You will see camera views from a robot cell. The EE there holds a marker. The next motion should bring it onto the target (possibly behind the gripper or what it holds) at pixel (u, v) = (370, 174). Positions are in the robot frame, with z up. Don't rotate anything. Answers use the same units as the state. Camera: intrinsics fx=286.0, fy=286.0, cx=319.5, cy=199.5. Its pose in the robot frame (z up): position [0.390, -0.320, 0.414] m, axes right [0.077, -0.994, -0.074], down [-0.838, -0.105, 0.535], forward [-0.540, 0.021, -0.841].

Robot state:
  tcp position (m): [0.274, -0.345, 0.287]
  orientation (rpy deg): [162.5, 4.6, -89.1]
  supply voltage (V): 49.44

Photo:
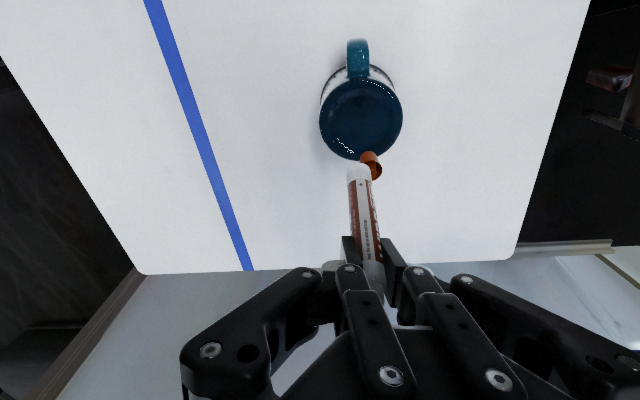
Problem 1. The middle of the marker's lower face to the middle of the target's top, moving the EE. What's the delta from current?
[-0.006, -0.011, -0.010]

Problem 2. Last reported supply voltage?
49.44 V
